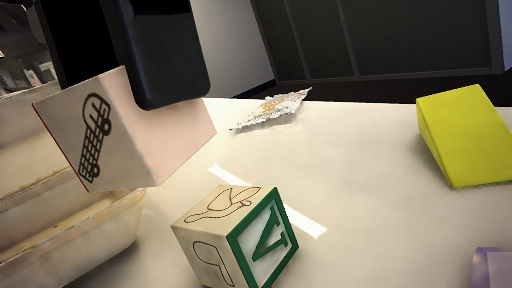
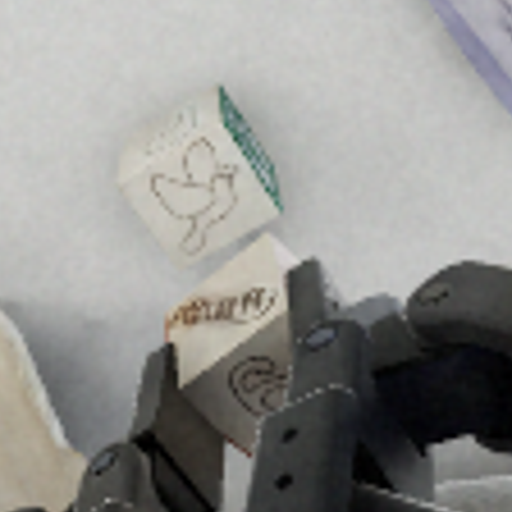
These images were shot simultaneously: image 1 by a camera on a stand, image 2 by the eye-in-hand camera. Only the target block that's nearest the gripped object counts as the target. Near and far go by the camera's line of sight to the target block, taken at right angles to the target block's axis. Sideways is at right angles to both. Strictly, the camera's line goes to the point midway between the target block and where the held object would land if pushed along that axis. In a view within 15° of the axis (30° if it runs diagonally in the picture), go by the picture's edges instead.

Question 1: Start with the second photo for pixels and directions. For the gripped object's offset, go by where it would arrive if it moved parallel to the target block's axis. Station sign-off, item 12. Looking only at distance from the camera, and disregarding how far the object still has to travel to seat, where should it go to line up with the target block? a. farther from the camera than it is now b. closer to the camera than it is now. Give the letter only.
b
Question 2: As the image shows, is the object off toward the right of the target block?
Yes
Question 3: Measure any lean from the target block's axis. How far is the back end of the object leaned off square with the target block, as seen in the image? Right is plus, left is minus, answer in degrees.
2°
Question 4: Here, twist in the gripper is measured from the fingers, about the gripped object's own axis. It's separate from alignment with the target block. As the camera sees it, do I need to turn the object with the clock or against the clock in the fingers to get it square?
with
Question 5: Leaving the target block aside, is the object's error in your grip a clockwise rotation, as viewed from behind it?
No
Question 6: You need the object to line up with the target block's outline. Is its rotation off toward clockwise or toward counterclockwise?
It's off toward counterclockwise.
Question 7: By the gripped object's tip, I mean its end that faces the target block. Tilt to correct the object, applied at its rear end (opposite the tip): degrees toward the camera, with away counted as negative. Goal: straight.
3°
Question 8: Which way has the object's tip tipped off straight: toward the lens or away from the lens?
Toward the lens, by 3°.
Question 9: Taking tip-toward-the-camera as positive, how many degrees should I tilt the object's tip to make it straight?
-3 degrees
